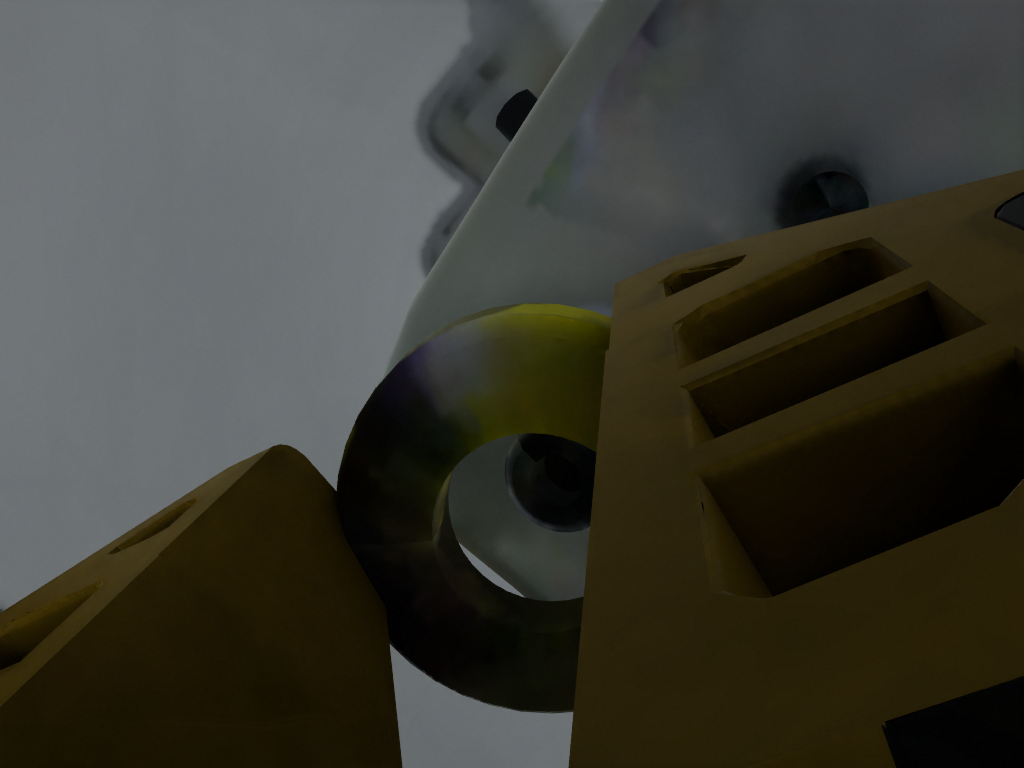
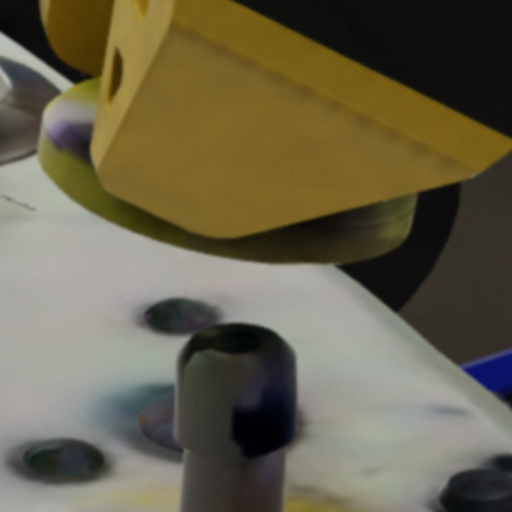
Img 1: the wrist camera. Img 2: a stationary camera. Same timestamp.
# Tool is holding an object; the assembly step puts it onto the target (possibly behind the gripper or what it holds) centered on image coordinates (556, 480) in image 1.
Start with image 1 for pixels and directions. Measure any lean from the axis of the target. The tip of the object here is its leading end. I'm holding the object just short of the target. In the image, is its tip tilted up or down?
Up
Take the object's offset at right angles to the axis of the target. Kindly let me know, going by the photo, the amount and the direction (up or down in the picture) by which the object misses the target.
Up, 1.6 mm
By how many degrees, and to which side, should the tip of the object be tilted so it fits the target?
4.9° to the right
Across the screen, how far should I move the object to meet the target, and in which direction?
1.6 mm to the left
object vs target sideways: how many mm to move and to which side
1.6 mm, left
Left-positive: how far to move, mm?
1.6 mm
